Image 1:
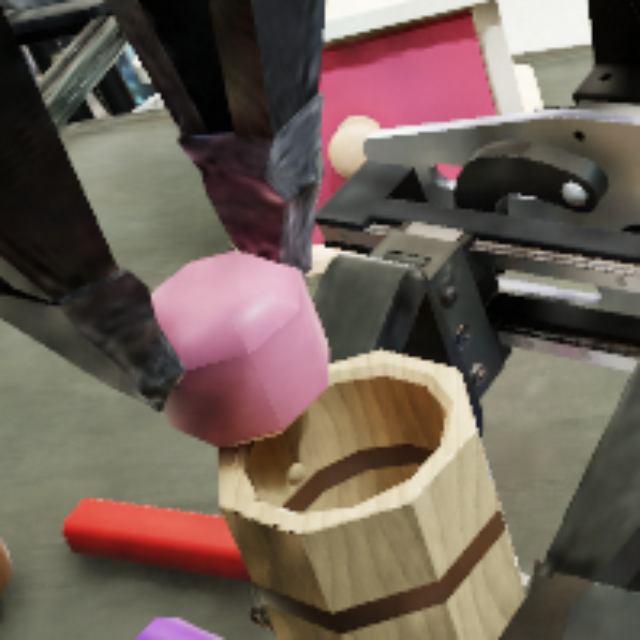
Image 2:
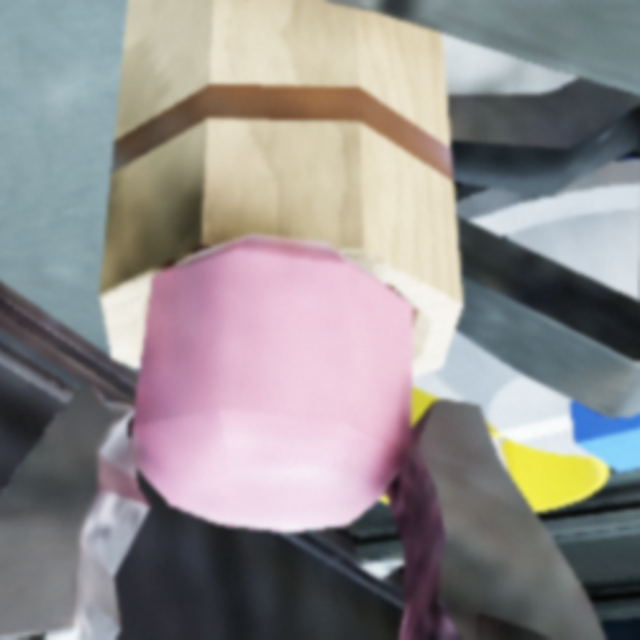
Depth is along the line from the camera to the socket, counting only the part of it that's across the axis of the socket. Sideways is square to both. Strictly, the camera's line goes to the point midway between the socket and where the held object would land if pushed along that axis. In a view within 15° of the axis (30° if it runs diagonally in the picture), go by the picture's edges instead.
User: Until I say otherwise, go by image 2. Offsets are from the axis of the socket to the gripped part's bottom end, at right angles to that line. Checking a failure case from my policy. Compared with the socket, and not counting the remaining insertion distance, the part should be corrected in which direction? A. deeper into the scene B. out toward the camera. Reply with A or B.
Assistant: A
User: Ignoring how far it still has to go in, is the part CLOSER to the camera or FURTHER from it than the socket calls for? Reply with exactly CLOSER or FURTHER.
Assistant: CLOSER
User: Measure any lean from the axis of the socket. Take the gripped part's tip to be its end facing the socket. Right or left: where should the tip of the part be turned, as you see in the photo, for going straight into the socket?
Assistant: left
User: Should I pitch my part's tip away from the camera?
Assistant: Yes.
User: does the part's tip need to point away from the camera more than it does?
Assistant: yes
